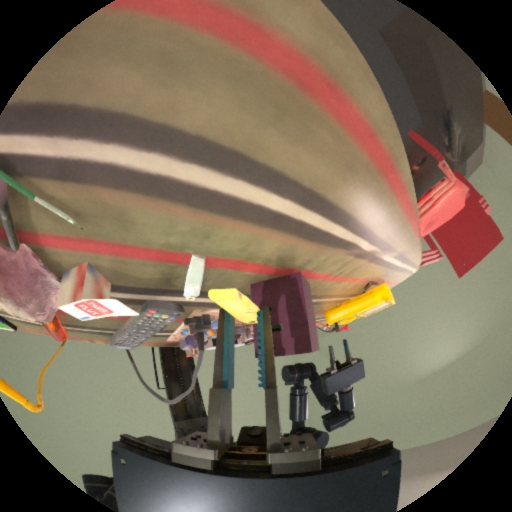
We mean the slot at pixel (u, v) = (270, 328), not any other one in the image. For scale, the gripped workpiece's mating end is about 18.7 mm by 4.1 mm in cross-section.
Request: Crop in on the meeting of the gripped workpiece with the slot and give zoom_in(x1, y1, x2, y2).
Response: zoom_in(170, 260, 290, 380)
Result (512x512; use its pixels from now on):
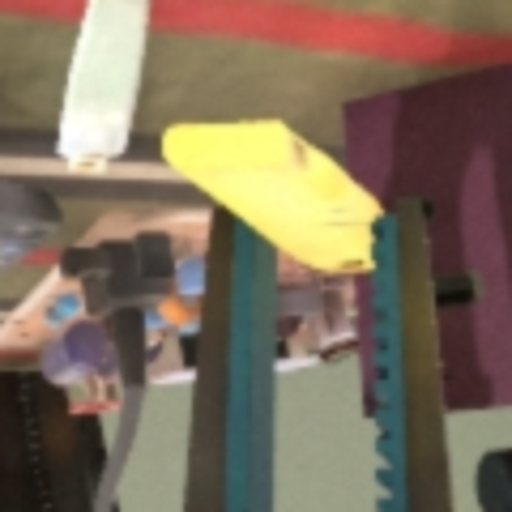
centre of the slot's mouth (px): (428, 293)
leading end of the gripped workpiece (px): (363, 261)
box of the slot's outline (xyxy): [384, 273, 475, 312]
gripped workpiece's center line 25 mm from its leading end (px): (340, 241)
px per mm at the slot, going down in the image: 4.6
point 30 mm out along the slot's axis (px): (367, 282)
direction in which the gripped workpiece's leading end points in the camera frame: [0.15, 0.44, 0.88]
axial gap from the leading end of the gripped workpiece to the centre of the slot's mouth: 20 mm
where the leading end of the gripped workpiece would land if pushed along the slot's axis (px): (403, 270)
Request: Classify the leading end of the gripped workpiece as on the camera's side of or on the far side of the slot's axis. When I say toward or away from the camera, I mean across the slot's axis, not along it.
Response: far side
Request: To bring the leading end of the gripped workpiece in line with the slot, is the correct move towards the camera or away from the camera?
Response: towards
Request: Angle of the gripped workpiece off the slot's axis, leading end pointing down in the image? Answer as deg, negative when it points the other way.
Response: 5
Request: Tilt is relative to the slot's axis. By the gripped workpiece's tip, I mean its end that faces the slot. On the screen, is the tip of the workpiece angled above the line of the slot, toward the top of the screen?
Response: No
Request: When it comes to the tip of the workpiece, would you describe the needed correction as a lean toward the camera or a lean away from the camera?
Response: Toward
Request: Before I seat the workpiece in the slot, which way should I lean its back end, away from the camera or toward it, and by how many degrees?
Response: Away from the camera, by 17 degrees.
